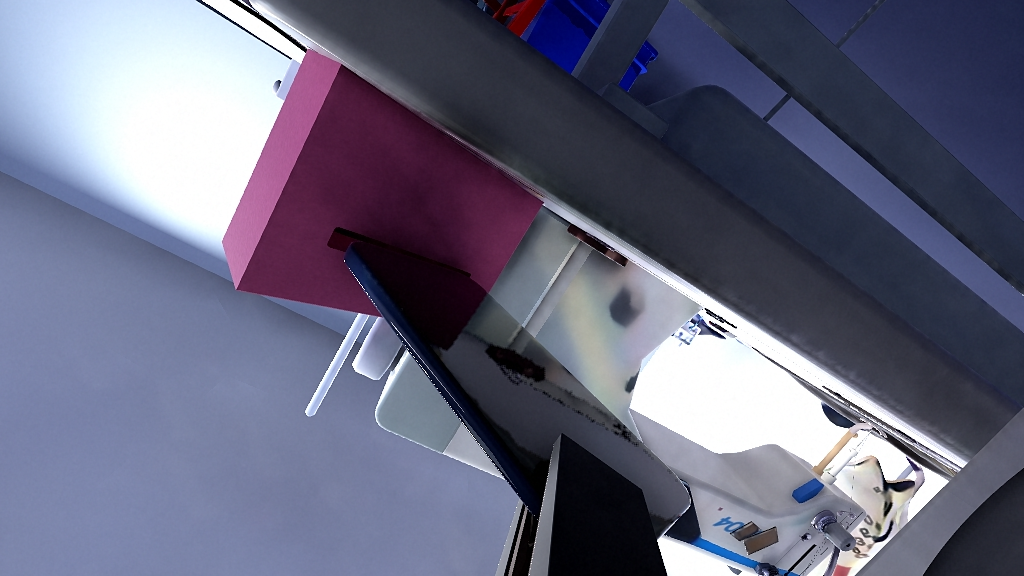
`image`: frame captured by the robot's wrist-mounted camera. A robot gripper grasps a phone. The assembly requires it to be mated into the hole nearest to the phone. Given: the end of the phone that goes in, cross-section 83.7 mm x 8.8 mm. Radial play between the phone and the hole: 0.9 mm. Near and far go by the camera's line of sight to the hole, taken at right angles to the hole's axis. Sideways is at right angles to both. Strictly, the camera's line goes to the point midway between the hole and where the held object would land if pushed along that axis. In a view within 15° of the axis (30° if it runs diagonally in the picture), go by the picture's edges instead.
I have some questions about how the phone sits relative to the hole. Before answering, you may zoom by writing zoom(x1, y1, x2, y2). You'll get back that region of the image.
zoom(240, 0, 800, 560)
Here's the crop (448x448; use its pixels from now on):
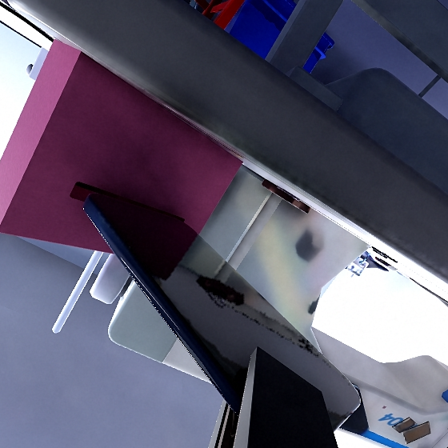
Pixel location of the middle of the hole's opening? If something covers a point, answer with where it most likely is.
(135, 209)
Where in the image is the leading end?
(138, 211)
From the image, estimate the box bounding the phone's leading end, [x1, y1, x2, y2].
[87, 191, 177, 226]
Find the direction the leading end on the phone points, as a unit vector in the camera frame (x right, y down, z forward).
[-0.61, -0.53, 0.59]
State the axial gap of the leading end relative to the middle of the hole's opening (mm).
3.0
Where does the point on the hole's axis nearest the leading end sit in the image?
(137, 211)
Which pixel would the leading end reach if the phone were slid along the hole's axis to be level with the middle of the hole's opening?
(136, 209)
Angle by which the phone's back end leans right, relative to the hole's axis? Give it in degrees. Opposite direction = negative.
0
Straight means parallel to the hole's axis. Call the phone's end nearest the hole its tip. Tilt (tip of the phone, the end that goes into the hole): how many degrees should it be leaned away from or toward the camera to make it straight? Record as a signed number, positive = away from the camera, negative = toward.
3°
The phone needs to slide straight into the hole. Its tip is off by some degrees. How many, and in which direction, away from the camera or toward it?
3 degrees, toward the camera.
